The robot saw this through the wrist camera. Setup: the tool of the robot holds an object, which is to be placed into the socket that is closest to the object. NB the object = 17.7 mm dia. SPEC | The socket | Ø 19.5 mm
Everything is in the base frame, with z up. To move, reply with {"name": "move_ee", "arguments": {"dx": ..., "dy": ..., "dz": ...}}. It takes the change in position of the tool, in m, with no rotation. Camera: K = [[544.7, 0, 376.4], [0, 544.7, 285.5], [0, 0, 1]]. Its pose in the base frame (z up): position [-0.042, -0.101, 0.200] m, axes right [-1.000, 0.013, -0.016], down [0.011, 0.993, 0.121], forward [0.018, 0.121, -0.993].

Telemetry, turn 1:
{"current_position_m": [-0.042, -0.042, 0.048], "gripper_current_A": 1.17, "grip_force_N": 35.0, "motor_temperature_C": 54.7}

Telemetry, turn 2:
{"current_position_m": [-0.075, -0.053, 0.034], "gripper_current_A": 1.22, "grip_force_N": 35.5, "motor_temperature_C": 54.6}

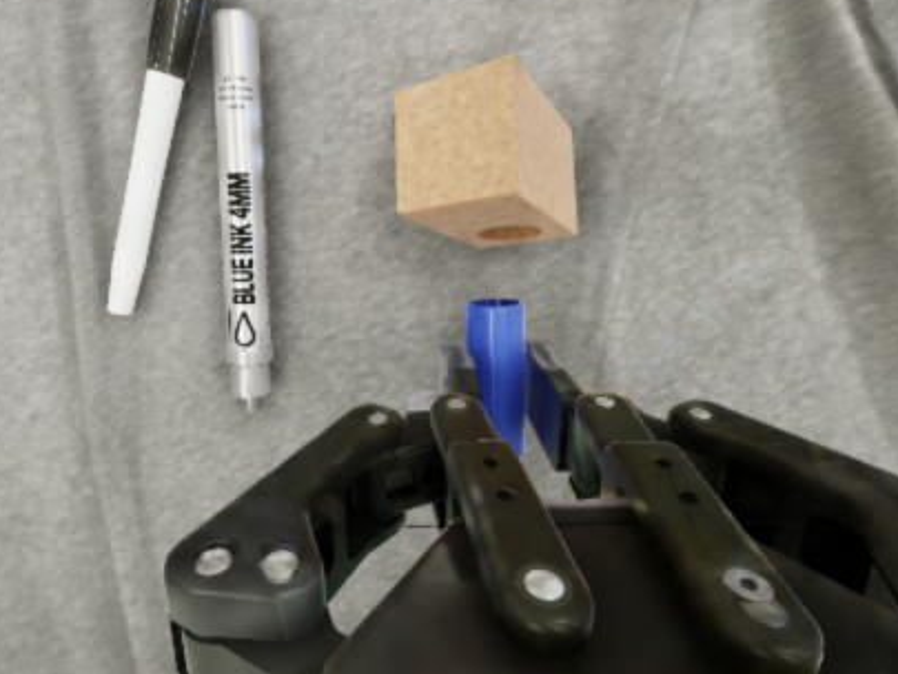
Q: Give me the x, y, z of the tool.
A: [-0.075, -0.053, 0.034]
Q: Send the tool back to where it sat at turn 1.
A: {"name": "move_ee", "arguments": {"dx": 0.033, "dy": 0.011, "dz": 0.014}}
